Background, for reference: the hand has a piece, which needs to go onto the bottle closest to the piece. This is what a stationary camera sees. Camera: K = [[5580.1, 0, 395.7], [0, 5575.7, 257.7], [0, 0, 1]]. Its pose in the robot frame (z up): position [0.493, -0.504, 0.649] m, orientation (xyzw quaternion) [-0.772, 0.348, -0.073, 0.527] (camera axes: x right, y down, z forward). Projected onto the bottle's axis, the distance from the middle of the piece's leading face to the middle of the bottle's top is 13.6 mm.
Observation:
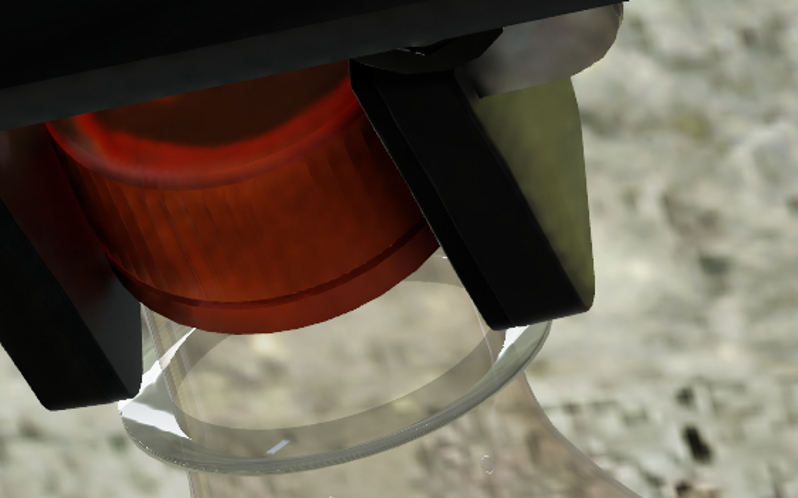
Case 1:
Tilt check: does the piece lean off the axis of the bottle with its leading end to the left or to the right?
Right

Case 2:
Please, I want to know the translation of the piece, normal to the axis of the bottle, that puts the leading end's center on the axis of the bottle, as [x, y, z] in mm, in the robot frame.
[-0.8, 0.0, 0.0]

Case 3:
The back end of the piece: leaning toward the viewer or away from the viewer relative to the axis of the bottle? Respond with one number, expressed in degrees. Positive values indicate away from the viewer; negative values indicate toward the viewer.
-22

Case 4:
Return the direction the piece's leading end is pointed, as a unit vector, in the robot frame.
[0.28, 0.27, -0.92]

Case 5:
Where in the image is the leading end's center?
[290, 173]

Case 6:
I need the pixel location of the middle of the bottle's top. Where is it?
[330, 339]

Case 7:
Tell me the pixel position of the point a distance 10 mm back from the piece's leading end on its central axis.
[250, 85]

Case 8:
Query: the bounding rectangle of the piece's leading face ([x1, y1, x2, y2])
[98, 18, 486, 334]

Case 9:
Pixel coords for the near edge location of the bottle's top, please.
[360, 438]

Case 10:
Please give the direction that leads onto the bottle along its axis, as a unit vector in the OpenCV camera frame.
[0.25, 0.86, 0.43]

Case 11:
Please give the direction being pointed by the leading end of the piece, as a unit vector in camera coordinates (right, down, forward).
[0.28, 0.61, 0.74]

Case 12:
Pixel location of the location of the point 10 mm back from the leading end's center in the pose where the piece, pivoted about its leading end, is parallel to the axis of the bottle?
[254, 51]

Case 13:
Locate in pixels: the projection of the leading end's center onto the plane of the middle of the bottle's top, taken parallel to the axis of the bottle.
[339, 334]
